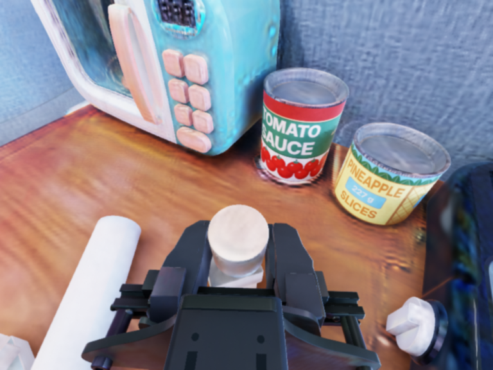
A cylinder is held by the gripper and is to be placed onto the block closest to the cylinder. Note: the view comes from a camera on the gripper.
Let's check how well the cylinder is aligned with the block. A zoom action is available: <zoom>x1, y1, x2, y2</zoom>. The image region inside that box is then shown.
<zoom>180, 200, 310, 330</zoom>
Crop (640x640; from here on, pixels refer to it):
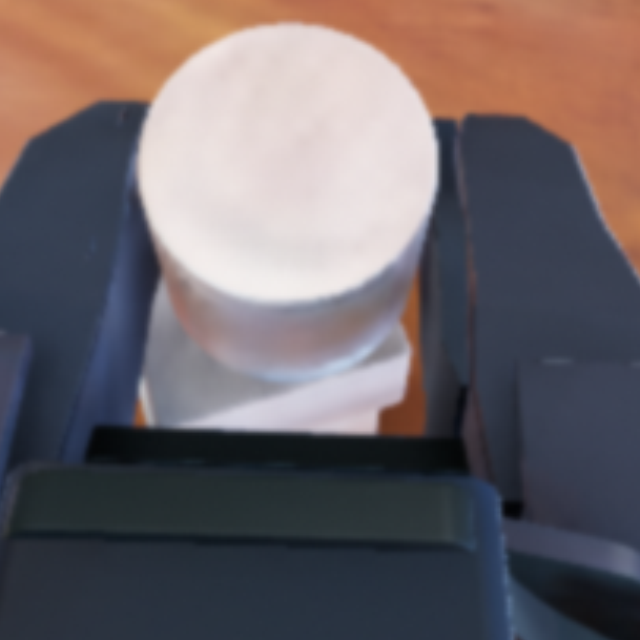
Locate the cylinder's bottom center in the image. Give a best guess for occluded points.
(290, 253)
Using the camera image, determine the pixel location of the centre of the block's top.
(253, 280)
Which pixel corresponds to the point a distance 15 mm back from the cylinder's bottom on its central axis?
(289, 207)
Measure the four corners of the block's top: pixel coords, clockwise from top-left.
(104, 213), (335, 149), (415, 353), (156, 436)
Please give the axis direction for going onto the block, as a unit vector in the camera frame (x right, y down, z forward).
[-0.02, 0.68, 0.73]
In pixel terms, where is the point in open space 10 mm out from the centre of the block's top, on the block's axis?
(252, 240)
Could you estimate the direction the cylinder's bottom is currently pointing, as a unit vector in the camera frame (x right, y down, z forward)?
[-0.02, 0.56, 0.83]
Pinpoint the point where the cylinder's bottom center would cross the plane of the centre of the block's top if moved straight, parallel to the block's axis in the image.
(290, 282)
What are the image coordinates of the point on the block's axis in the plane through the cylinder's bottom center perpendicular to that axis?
(252, 251)
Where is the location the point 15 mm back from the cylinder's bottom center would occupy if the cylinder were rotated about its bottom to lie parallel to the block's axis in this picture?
(289, 188)
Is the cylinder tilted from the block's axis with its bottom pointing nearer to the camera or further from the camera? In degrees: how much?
9° further
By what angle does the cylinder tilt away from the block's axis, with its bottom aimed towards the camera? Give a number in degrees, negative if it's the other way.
-9
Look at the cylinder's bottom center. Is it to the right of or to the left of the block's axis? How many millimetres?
4.5 mm right
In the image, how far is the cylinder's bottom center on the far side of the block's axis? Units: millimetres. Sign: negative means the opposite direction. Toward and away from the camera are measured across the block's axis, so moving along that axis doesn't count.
-0.5
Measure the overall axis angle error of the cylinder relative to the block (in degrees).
9
